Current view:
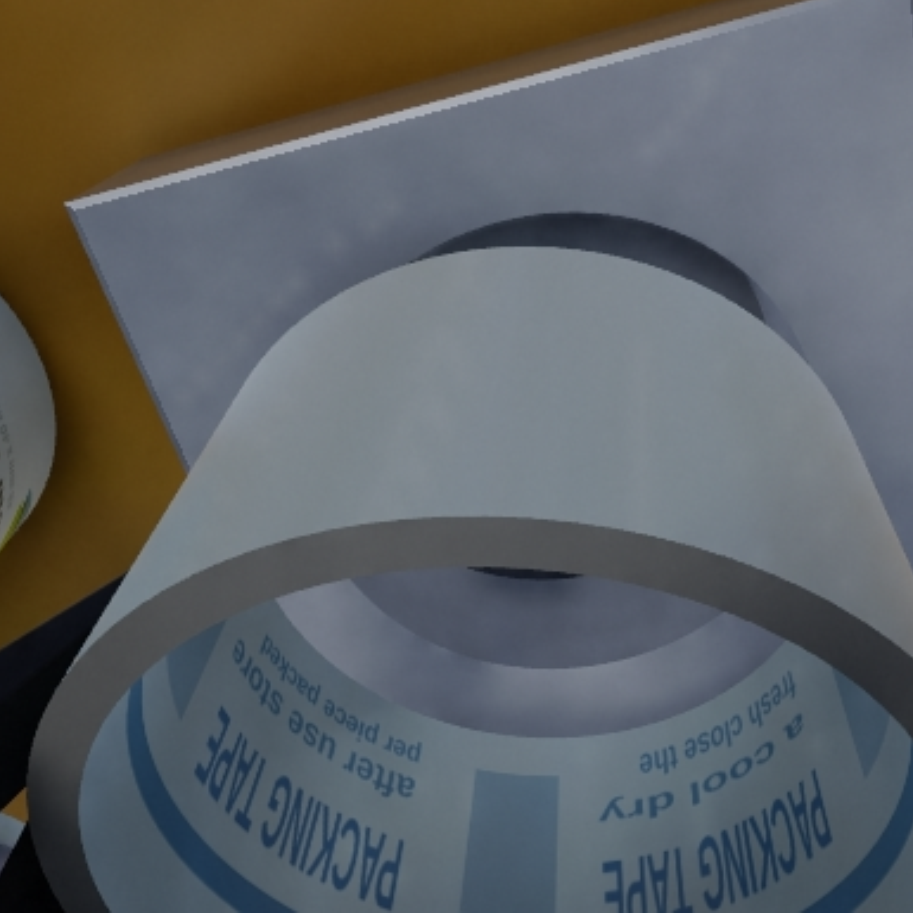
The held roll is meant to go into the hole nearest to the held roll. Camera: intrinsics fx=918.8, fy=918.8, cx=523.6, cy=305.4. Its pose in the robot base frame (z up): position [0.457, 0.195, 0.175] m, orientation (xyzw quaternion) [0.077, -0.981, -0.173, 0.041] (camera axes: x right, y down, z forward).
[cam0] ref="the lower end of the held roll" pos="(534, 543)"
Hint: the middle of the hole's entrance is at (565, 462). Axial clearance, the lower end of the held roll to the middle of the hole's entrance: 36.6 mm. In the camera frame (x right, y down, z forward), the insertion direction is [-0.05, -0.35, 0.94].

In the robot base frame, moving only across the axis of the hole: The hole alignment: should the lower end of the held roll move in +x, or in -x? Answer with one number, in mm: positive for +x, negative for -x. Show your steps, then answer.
Move right ≈ 6.4 mm, along [-0.95, -0.30, 0.00]
Move away from the camera ≈ 10.2 mm, along [-0.30, 0.95, 0.00]
x: 6.4 × -0.95 + 10.2 × -0.3 = -9.1 mm
So: -9.1
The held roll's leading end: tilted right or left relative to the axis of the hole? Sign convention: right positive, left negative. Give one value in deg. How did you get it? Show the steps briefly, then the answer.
Leading end at (534, 543)
30 mm back along its center line: (519, 744)
If it were straight, that would be at (552, 718)
The difference has a component of 37.2 px left
At about 9.83 px/mm, that's 37.2 / 9.83 = 3.8 mm
Its back end leans asin(3.8 / 30) = 7° that way, so its leading end points right
So: 7
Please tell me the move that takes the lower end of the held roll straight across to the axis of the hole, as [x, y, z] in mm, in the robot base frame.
[-9.1, 7.8, 0.0]
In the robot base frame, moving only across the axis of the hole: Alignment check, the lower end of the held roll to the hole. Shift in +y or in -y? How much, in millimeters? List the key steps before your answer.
Move right ≈ 6.4 mm, along [-0.95, -0.30, 0.00]
Move away from the camera ≈ 10.2 mm, along [-0.30, 0.95, 0.00]
y: 6.4 × -0.3 + 10.2 × 0.95 = 7.8 mm
So: +y, 7.8 mm
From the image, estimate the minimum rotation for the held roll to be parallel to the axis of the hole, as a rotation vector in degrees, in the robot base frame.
[8, -5, 0]
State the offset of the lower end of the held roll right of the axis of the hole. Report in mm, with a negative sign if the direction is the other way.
-6.4
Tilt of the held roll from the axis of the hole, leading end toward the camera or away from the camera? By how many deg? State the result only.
toward, 6°
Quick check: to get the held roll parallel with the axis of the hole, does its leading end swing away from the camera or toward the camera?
away
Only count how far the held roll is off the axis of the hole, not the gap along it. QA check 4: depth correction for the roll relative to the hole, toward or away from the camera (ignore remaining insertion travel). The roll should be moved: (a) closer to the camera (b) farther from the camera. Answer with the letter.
b
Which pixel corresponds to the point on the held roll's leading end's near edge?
(480, 249)
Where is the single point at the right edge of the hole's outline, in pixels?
(819, 424)
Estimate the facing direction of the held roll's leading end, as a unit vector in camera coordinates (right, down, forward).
[0.06, -0.46, 0.89]
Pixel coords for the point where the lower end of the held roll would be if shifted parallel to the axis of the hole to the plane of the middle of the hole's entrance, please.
(520, 415)
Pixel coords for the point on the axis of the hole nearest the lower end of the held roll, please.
(590, 599)
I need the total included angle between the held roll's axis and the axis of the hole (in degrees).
9°
